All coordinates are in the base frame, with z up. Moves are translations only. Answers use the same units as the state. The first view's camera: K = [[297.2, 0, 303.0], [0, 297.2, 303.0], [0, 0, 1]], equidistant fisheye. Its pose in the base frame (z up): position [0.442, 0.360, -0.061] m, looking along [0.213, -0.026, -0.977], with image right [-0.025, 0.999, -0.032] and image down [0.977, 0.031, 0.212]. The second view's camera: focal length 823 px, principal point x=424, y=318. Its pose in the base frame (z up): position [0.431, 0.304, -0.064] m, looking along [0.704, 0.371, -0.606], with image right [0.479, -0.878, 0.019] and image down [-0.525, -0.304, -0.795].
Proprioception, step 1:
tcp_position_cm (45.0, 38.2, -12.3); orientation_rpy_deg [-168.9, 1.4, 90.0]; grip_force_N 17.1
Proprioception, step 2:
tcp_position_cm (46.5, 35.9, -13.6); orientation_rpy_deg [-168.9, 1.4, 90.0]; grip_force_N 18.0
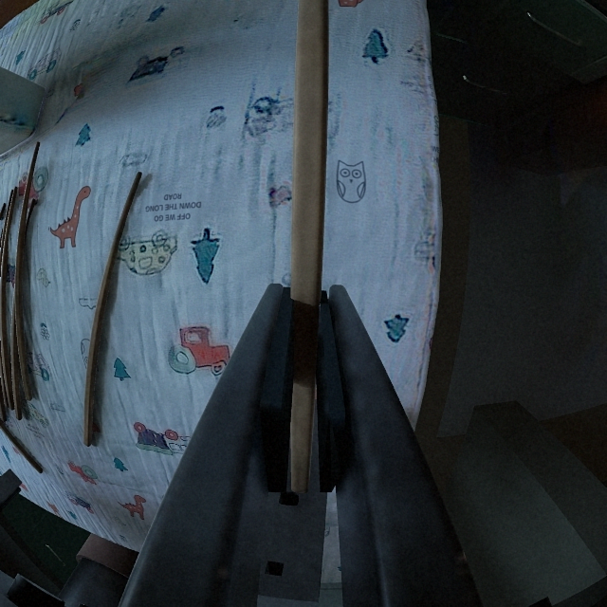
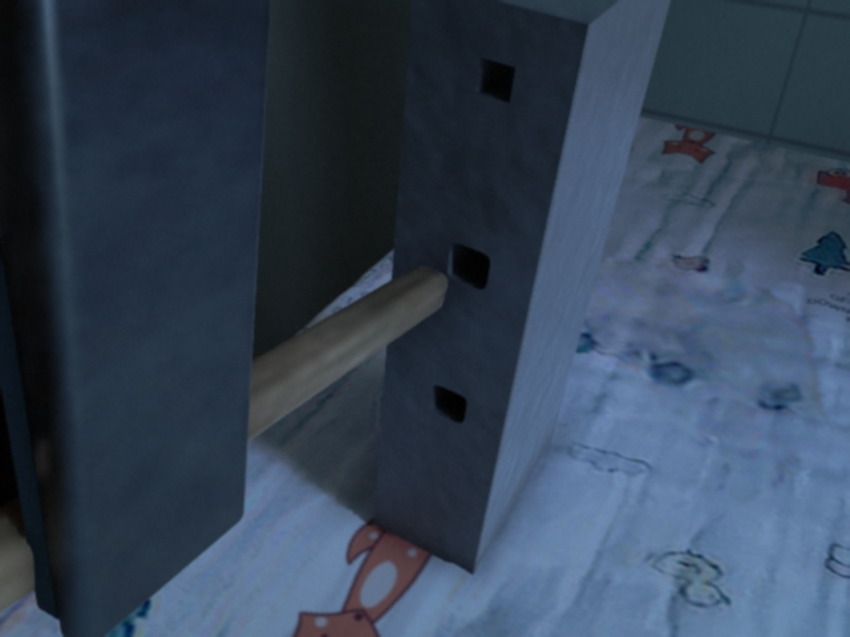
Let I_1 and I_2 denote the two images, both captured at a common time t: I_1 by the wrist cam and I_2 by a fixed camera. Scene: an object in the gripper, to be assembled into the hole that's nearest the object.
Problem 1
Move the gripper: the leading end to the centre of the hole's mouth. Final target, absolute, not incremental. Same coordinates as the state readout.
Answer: (47.0, 35.5, -13.4)
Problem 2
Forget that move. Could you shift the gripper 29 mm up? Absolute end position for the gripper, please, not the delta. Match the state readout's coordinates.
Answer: (46.5, 35.9, -10.7)
